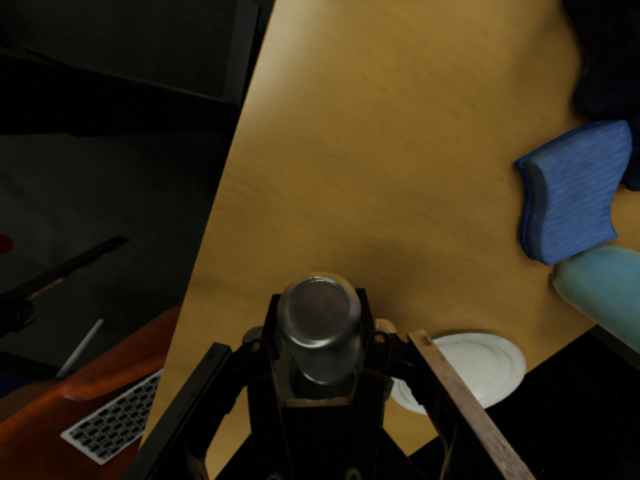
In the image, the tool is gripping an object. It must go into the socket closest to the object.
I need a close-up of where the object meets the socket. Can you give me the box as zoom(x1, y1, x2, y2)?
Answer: zoom(230, 250, 450, 470)
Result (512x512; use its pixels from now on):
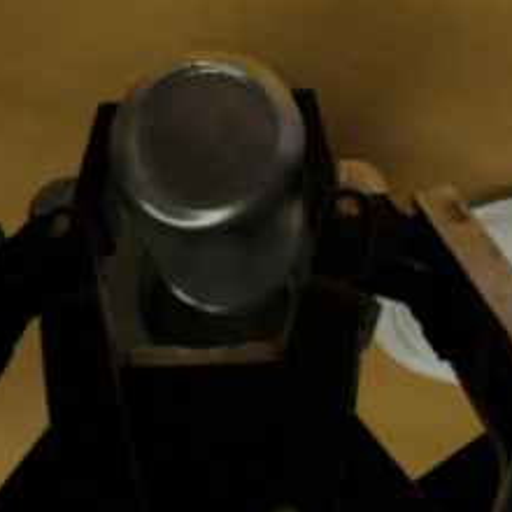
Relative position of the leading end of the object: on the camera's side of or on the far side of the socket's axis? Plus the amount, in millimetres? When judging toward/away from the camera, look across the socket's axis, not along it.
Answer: far side, 11.9 mm
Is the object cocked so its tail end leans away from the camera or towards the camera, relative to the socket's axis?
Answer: towards
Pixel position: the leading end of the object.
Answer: [224, 226]
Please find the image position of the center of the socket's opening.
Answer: [213, 279]
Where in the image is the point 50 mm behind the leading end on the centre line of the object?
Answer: [214, 176]
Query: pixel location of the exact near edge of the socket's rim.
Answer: [233, 371]
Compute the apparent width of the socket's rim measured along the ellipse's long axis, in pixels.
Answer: 173 px
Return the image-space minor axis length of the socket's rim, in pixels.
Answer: 156 px
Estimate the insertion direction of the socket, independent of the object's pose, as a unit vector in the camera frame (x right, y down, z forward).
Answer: [0.10, 0.74, 0.67]
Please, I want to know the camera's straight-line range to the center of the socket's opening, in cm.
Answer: 23.4 cm
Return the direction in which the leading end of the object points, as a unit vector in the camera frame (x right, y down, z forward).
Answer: [0.09, 0.66, 0.75]
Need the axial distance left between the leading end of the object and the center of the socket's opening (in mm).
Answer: 14.3 mm
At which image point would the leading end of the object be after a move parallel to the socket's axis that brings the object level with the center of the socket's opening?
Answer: [227, 241]
